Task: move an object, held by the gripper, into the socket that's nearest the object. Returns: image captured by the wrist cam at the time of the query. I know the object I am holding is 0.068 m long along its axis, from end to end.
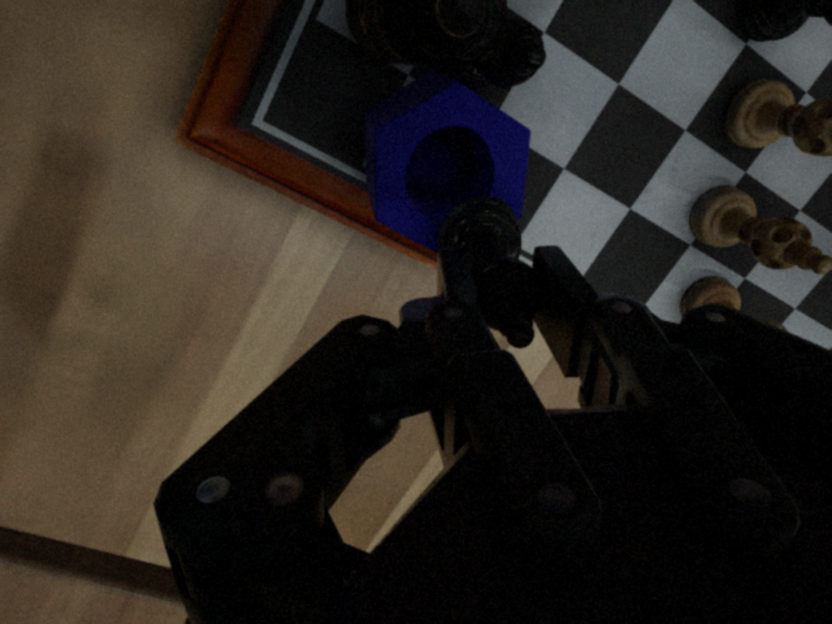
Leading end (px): [480, 237]
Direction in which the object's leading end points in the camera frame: [-0.05, -0.48, 0.88]
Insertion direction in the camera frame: [-0.14, -0.44, 0.88]
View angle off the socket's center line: 17.7 degrees
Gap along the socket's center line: 5.2 mm
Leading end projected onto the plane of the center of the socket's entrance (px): [476, 232]
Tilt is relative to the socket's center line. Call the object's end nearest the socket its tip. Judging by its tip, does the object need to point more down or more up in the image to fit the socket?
down
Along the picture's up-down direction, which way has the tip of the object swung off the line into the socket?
Upward
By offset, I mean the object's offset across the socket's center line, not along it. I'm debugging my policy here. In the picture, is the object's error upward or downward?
Downward
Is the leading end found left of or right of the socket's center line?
Right
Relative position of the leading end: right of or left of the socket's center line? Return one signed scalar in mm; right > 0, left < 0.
9.7
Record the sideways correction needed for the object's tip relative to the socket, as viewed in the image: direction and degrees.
Left, 5.5°
